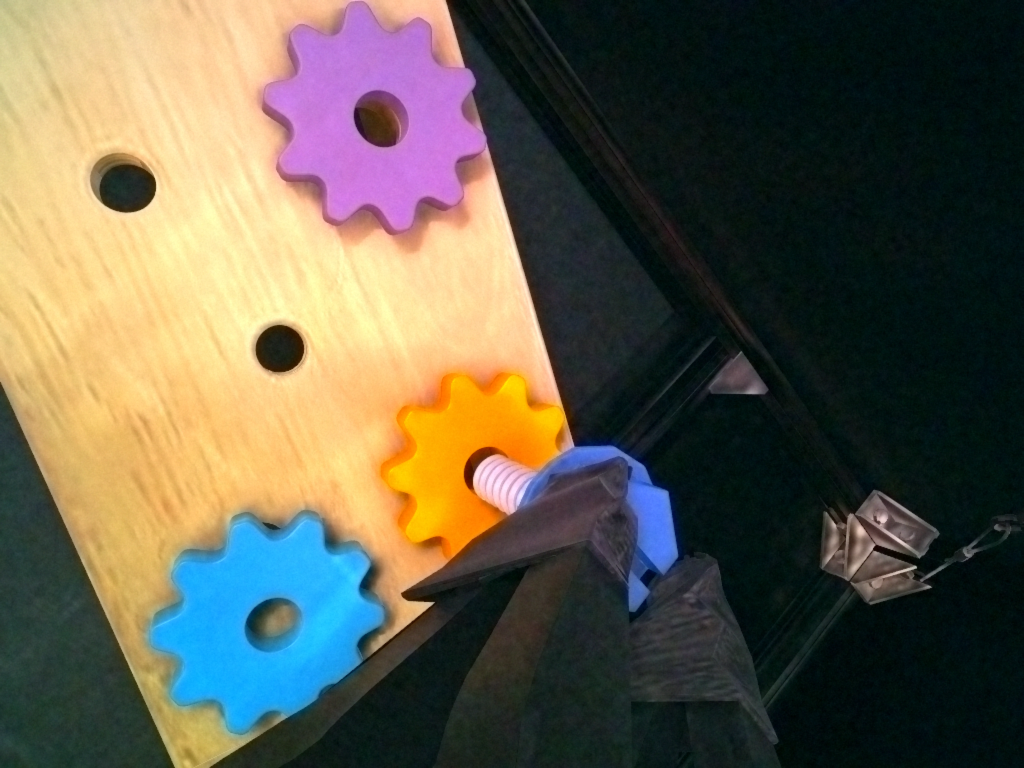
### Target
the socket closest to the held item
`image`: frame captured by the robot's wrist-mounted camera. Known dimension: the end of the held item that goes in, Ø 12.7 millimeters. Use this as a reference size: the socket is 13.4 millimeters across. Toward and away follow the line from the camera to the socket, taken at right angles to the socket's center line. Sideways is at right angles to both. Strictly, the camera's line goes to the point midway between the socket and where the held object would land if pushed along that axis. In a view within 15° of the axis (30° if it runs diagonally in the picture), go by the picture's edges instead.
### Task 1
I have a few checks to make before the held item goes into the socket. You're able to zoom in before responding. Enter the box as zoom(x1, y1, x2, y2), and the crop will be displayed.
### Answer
zoom(410, 410, 530, 530)
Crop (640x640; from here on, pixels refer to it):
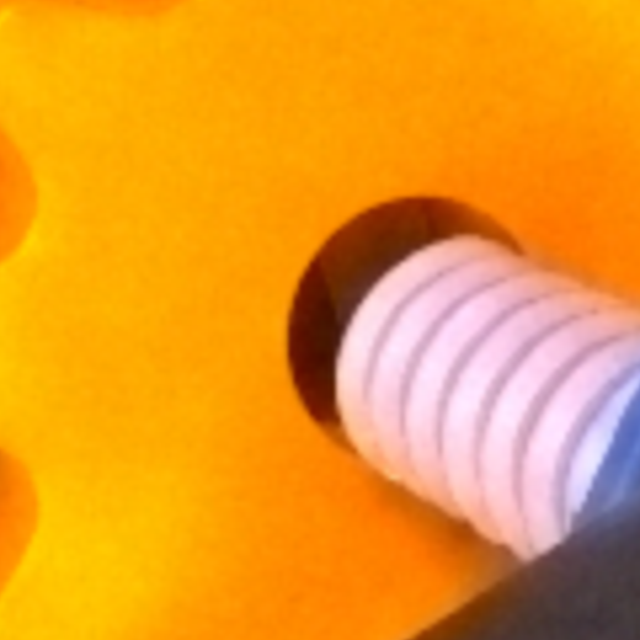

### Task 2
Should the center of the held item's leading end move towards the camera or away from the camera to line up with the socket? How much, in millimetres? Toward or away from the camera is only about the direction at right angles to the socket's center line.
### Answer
0 mm

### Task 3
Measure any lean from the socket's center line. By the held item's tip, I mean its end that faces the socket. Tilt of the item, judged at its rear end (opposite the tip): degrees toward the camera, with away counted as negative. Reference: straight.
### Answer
-5°

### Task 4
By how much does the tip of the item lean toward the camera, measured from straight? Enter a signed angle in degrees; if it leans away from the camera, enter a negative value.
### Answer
5°

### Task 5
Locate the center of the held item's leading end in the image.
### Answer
[438, 342]

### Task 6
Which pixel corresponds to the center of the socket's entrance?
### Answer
[417, 330]

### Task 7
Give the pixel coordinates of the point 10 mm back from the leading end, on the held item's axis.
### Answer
[528, 389]

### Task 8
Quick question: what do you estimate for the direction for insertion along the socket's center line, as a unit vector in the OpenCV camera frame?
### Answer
[-0.38, -0.07, 0.92]

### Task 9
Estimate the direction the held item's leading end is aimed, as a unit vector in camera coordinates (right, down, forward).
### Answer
[-0.44, -0.10, 0.89]

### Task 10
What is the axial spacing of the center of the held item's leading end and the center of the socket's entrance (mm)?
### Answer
4

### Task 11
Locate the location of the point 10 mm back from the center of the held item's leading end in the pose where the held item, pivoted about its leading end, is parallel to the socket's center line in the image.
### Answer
[513, 384]

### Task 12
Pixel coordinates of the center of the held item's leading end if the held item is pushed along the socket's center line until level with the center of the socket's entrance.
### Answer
[413, 329]
